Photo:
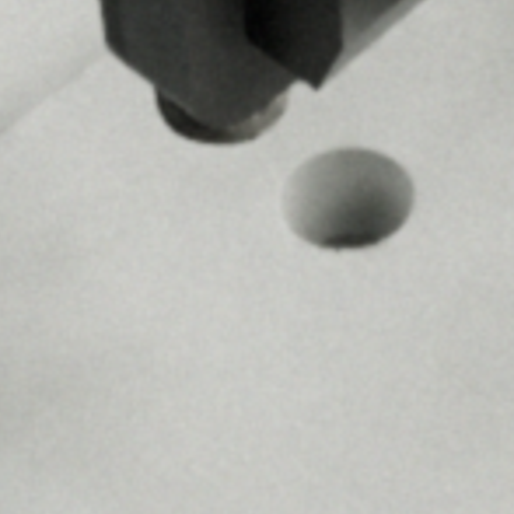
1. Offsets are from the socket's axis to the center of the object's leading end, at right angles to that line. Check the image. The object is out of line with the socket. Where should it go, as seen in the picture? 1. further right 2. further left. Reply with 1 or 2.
1
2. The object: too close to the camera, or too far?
Too close
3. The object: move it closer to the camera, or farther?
Farther
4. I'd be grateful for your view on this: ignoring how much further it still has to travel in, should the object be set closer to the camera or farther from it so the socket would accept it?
farther
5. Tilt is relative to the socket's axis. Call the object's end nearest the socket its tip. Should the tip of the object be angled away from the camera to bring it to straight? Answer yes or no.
no
